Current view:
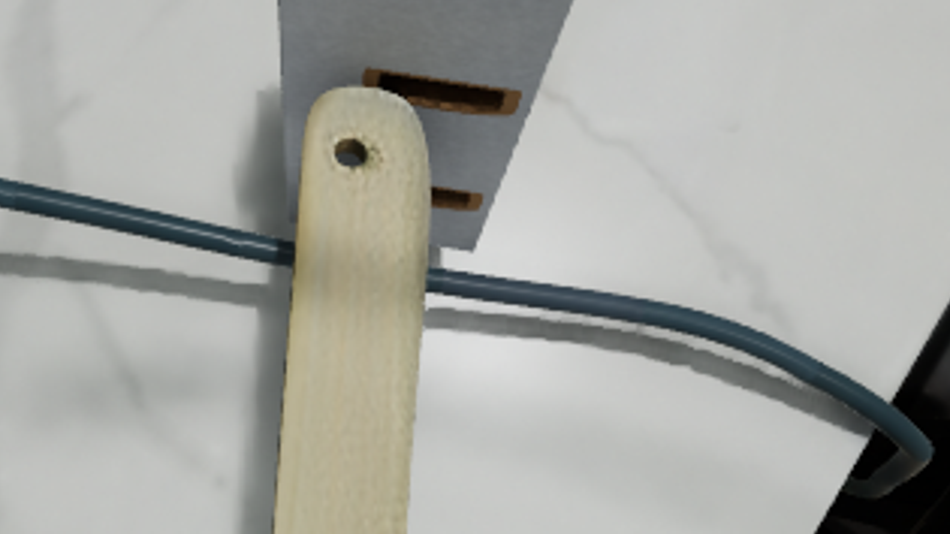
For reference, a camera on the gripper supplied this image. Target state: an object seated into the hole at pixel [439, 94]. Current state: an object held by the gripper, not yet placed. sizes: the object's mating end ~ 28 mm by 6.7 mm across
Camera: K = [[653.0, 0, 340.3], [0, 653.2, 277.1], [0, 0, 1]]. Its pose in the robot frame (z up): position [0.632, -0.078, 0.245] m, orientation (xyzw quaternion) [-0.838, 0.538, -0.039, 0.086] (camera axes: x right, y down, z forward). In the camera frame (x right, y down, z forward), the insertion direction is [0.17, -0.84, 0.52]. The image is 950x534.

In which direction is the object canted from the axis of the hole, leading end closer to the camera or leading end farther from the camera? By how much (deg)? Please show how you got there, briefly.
If it were straight, the object would be seen about 43° from end-on
It's seen about 53° from end-on
Its tail end leans 53 - 43 = 10° farther from the camera, so its leading end points closer to the camera
Answer: 10° closer
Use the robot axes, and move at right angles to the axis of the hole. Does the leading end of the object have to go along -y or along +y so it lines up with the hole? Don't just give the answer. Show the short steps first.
Move right ≈ 16.4 mm, along [0.25, -0.97, -0.01]
Move farther from the camera ≈ -1.2 mm, along [-0.35, -0.08, -0.93]
y: 16.4 × -0.97 + -1.2 × -0.08 = -15.8 mm
Answer: -y
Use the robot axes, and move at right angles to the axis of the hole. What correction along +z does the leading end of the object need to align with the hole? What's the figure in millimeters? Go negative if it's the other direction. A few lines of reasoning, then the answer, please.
Move right ≈ 16.4 mm, along [0.25, -0.97, -0.01]
Move farther from the camera ≈ -1.2 mm, along [-0.35, -0.08, -0.93]
z: 16.4 × -0.01 + -1.2 × -0.93 = 1.0 mm
Answer: 1.0
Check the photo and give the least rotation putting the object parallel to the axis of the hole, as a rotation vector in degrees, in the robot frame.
[-5, 9, -7]
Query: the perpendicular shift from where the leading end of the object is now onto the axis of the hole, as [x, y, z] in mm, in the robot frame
[4.5, -15.8, 0.9]
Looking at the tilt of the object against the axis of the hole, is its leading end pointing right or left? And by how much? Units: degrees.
7° left
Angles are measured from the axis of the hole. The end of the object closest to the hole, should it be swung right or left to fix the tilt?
It should be swung right.
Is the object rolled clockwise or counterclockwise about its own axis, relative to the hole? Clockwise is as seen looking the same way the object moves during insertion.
Clockwise
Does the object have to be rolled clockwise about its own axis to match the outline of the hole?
No
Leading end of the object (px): x=366, y=93
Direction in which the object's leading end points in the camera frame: [0.05, -0.93, 0.37]
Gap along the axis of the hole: 2.1 mm
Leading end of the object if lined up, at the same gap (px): x=438, y=101
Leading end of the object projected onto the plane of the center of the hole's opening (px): x=368, y=87
